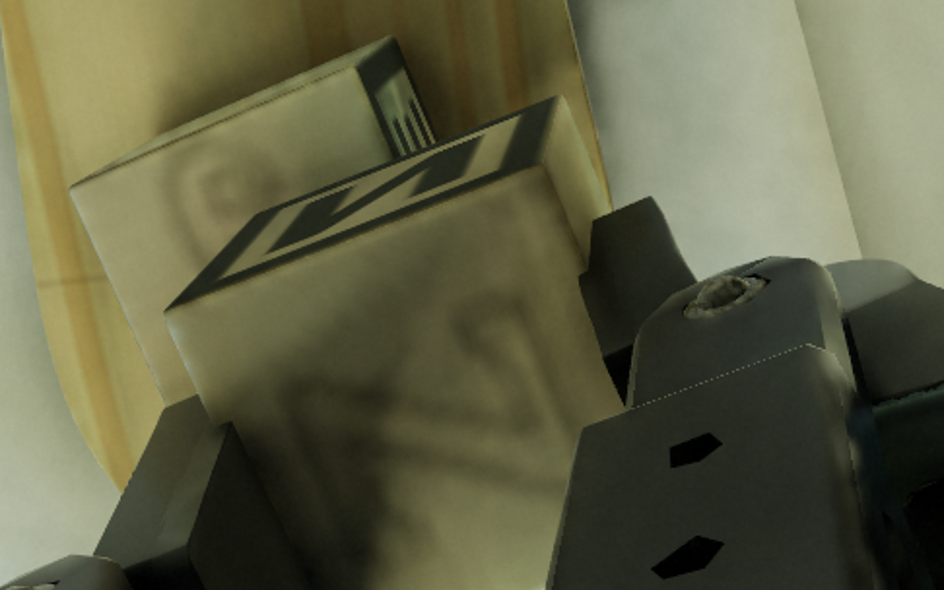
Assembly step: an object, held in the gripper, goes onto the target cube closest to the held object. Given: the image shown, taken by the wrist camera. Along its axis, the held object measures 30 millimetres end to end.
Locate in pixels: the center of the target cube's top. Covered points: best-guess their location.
[272, 271]

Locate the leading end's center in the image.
[471, 305]

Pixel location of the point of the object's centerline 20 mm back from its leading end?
[450, 376]

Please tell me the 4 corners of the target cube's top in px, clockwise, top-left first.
[57, 188], [353, 62], [484, 353], [194, 474]

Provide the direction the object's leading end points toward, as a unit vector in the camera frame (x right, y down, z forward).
[0.00, -0.17, 0.98]

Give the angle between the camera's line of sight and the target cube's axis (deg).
16°

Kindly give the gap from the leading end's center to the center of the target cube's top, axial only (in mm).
6 mm

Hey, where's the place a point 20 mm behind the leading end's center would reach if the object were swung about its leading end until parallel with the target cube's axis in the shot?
[451, 367]

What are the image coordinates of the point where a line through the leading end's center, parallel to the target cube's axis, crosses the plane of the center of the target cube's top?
[476, 289]

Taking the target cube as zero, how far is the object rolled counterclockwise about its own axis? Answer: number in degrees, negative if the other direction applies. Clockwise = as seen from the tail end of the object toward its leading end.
-1

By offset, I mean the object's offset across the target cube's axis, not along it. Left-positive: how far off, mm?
-19 mm

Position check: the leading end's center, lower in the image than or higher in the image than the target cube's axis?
lower

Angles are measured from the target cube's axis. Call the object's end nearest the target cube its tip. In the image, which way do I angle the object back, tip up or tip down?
Tip down

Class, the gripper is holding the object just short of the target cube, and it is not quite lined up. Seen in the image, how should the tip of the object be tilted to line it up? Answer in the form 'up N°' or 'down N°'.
down 2°

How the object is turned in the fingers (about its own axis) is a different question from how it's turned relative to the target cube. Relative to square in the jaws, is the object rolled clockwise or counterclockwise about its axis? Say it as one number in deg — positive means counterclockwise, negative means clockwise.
-1
